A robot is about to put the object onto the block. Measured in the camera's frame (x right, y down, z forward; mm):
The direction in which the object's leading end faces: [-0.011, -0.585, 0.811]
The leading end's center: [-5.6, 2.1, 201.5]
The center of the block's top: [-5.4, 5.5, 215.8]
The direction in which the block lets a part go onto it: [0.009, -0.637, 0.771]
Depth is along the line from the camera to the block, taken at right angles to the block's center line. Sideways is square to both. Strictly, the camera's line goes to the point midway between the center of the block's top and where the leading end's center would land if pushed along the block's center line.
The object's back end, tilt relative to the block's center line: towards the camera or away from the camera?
Towards
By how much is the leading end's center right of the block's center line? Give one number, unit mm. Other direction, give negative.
-0.7
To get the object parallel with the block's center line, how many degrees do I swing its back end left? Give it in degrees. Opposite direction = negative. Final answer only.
+1
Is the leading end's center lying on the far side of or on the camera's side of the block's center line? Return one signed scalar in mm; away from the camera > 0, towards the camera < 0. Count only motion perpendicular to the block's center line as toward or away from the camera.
-11.7
